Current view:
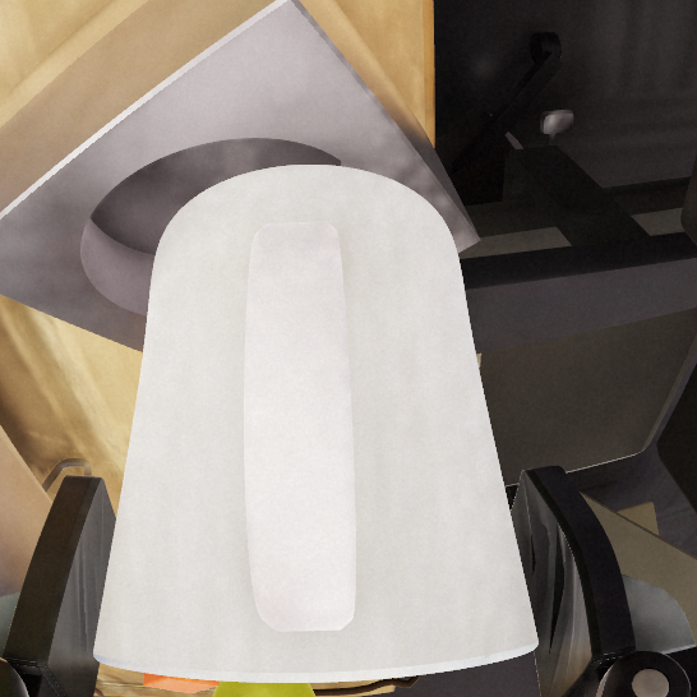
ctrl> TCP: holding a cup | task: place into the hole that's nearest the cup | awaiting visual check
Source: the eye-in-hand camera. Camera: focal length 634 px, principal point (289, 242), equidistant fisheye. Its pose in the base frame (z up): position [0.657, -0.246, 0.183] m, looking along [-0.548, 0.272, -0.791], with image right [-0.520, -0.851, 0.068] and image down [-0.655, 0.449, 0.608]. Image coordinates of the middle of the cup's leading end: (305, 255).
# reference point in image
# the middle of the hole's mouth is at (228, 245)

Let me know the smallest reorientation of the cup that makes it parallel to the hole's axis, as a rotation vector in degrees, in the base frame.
[11, -6, 4]
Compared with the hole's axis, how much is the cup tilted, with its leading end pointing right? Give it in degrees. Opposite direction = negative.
13
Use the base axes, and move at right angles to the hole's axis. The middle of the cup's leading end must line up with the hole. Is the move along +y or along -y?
+y
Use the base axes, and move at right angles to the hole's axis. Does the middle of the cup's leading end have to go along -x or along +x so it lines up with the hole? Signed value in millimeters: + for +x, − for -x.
4
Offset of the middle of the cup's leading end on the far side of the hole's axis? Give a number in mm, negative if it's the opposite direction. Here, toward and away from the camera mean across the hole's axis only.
-2
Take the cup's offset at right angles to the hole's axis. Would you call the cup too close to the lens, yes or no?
Yes
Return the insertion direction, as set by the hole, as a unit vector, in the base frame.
[0.33, 0.00, -0.94]
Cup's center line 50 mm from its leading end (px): (312, 484)
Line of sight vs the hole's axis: 54 degrees
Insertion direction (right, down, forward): [-0.23, -0.79, 0.57]
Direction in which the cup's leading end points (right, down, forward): [-0.01, -0.82, 0.58]
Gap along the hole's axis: 9 mm
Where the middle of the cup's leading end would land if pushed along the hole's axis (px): (295, 222)
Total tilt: 13 degrees
